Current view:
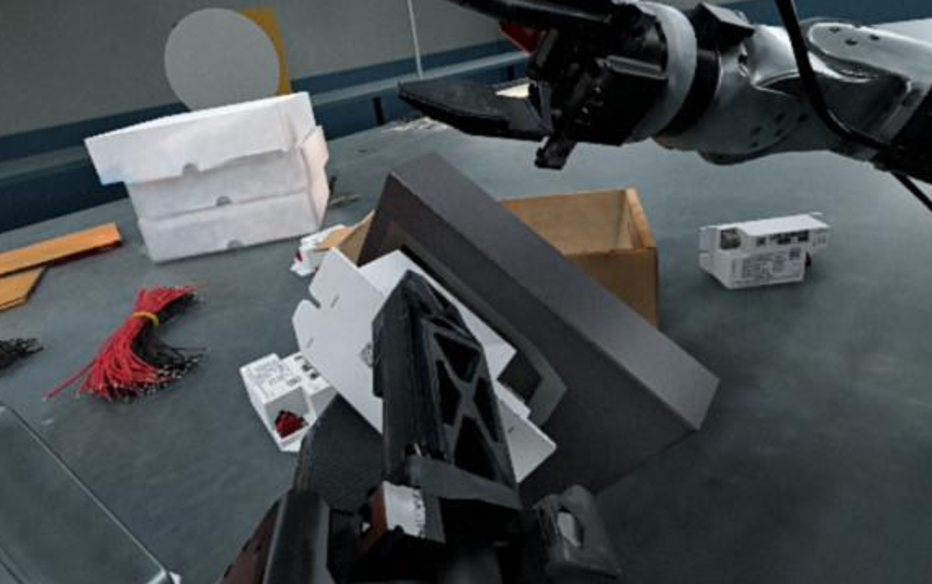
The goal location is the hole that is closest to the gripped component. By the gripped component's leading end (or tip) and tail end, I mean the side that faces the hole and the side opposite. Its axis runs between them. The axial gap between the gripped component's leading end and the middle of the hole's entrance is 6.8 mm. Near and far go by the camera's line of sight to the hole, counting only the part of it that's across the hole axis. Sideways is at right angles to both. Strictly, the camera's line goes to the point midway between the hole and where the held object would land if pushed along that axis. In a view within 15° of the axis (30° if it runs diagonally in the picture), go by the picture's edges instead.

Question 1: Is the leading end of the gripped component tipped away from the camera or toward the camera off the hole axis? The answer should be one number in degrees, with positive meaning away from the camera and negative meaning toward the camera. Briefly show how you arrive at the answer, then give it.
If it were straight, the gripped component would be seen about 52° from end-on
It's seen about 35° from end-on
Its tail end leans 52 - 35 = 17° toward the camera, so its leading end points away from the camera
Answer: 17

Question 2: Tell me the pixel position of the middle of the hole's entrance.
[450, 342]

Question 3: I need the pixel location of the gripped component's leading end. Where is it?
[439, 350]

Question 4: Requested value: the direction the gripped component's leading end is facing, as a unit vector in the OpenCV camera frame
[0.46, -0.25, 0.86]
